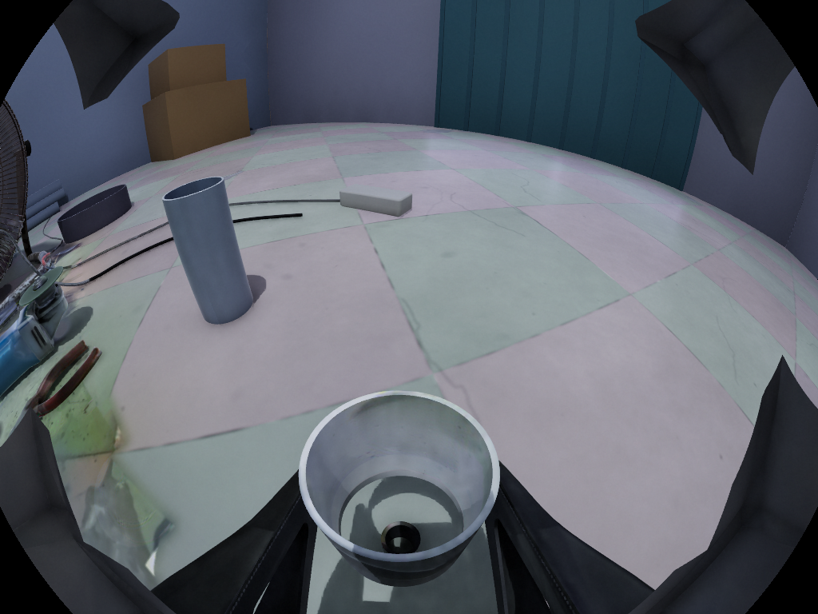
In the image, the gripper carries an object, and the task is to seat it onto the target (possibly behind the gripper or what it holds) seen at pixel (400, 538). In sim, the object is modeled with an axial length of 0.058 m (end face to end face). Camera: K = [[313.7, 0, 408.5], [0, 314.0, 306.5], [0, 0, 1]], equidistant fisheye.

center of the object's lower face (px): [401, 526]
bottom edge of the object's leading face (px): [400, 586]
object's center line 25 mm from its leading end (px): [400, 506]
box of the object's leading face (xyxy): [336, 472, 466, 586]
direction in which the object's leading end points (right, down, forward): [-0.01, 0.84, 0.54]
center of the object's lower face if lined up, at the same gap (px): [401, 532]
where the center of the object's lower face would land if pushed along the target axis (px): [400, 533]
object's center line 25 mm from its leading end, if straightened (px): [402, 512]

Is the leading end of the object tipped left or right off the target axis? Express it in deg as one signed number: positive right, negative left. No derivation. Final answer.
1

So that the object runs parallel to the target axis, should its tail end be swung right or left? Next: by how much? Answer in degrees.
1° right

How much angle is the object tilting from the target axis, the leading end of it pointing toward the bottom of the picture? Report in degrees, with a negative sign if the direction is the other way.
5

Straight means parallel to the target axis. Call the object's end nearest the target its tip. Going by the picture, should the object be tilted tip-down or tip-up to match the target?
tip-up

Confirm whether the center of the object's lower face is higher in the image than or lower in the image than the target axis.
higher

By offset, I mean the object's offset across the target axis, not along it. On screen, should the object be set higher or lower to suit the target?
lower
